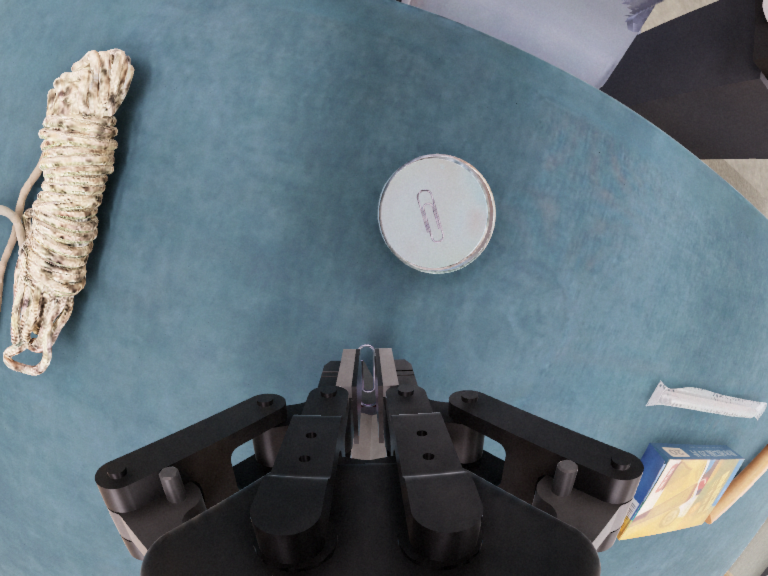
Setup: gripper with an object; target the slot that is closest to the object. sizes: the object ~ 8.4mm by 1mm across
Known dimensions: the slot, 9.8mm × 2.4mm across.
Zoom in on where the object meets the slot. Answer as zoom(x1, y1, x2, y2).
zoom(320, 330, 420, 430)
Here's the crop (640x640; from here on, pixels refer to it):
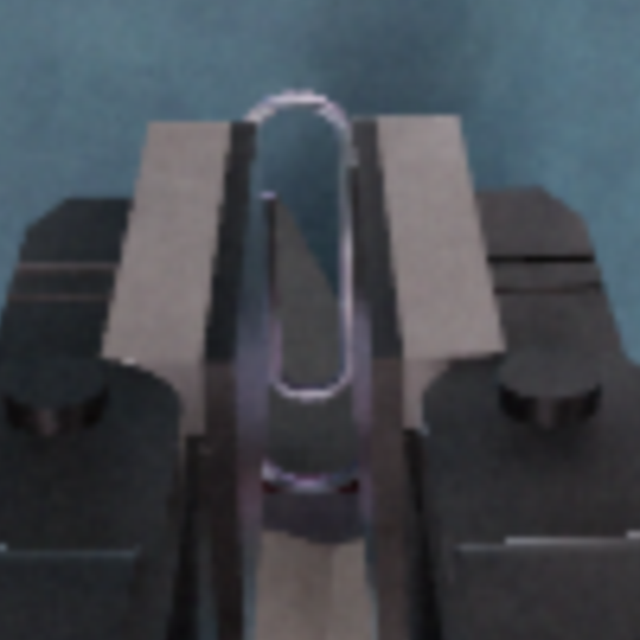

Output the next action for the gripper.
Swing the object's rear end 4.1° right, pivoting on its leading end. Move the object 1.5 mm to the far side. Then push it straight in.
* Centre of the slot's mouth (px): [322, 483]
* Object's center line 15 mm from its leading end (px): [307, 290]
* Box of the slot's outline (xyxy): [248, 474, 397, 491]
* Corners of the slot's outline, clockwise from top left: [248, 474], [393, 474], [397, 491], [250, 491]
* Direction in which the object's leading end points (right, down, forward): [0.02, 0.98, 0.20]

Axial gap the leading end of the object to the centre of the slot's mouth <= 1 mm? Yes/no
Yes
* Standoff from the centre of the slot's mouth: 0.1 mm
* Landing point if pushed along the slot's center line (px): [314, 493]
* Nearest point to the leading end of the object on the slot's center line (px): [322, 481]
